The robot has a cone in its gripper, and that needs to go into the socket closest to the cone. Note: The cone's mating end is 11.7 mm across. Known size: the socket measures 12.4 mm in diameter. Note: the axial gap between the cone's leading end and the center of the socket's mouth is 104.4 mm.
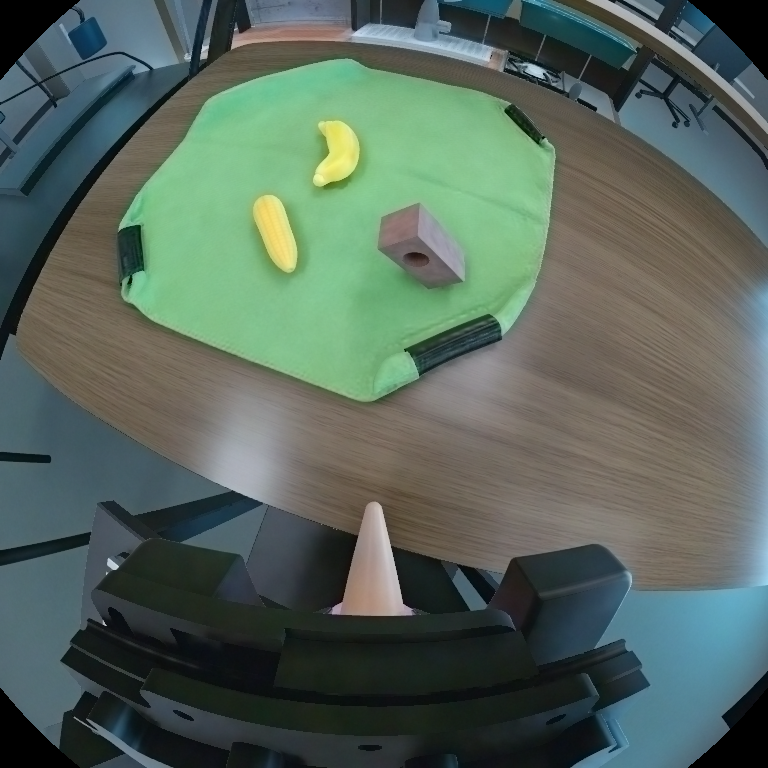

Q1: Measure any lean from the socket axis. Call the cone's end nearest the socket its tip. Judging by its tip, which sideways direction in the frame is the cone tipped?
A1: Left
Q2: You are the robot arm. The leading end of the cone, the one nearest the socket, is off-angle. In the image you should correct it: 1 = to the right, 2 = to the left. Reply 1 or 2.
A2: 1
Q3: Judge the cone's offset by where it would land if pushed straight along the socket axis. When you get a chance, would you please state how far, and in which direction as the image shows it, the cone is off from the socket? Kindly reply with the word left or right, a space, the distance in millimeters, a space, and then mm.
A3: left 8.1 mm
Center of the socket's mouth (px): [415, 259]
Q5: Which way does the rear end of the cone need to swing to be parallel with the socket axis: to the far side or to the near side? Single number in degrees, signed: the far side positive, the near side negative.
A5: -6
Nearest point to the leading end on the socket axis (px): [394, 503]
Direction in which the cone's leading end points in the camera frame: [0.02, -1.00, 0.09]
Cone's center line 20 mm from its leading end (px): [373, 549]
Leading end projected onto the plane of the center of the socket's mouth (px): [397, 257]
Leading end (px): [373, 501]
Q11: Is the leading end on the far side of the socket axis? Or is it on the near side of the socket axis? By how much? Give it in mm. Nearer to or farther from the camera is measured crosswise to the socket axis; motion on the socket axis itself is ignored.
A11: 0.6 mm to the near side
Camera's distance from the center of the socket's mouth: 15.5 cm
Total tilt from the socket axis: 7 deg
